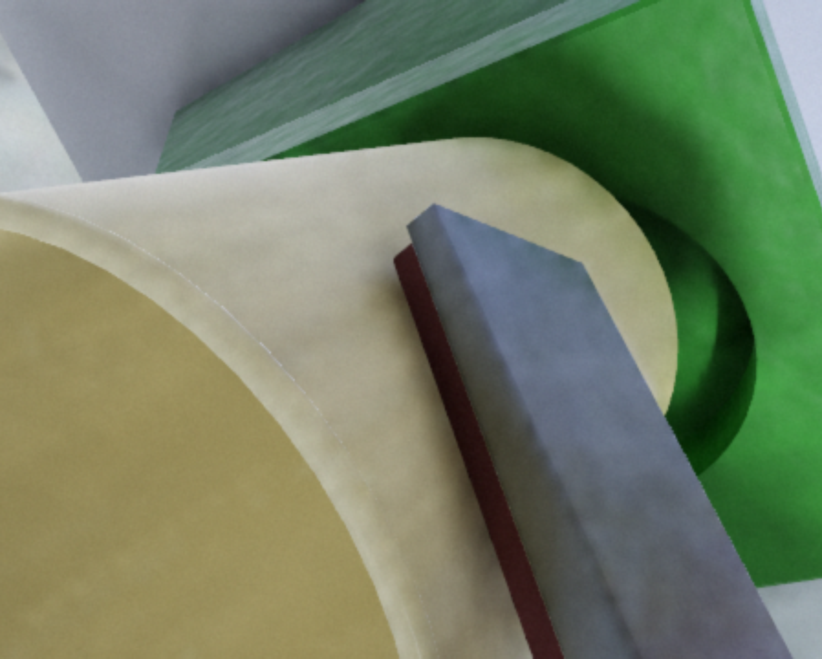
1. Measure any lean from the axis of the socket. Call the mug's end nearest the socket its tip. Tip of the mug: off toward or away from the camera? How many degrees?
Away, 11°

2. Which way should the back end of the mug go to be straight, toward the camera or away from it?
Away from the camera, by 11°.

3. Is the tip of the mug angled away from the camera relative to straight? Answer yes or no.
yes

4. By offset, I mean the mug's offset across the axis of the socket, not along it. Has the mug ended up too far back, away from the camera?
No

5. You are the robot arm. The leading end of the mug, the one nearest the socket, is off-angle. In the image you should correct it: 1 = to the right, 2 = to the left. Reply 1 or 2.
2

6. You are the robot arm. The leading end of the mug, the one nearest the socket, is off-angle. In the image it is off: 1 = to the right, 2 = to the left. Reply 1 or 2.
1

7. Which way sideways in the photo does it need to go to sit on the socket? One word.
right
